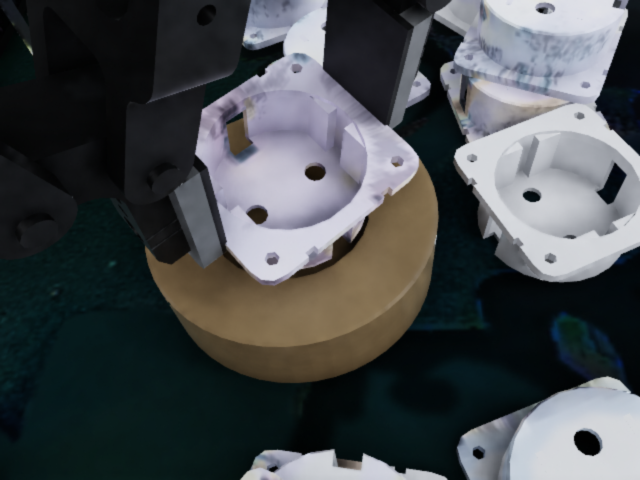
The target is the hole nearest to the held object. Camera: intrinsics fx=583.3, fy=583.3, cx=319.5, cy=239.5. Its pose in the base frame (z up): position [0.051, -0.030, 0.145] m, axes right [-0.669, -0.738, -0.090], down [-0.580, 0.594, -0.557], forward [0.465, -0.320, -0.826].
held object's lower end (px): (286, 196)
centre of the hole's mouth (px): (289, 209)
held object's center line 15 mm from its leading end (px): (285, 164)
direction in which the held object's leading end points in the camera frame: [-0.03, 0.42, 0.91]
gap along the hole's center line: 5.8 mm
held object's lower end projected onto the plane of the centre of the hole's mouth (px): (289, 209)
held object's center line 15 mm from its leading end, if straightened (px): (277, 156)

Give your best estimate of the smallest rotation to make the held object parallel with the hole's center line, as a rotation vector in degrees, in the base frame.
[1, 12, 0]

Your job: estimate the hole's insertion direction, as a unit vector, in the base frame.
[0.00, 0.00, -1.00]

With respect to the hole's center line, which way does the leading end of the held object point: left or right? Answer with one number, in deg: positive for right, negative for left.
-5

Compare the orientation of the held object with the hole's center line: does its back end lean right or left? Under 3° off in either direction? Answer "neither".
right

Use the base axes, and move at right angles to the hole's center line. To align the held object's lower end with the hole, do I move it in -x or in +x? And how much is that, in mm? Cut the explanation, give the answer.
+x, 0.3 mm

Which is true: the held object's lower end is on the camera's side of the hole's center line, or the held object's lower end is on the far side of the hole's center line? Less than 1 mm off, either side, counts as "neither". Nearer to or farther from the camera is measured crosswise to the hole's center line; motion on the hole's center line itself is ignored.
neither

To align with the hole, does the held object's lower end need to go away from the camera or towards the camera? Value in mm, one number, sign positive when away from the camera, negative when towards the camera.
0.2

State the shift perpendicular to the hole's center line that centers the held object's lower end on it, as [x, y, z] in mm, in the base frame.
[0.3, 0.0, 0.0]

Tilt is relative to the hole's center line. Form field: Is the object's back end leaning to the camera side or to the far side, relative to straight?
The back end leans 10° to the camera side.
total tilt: 12°
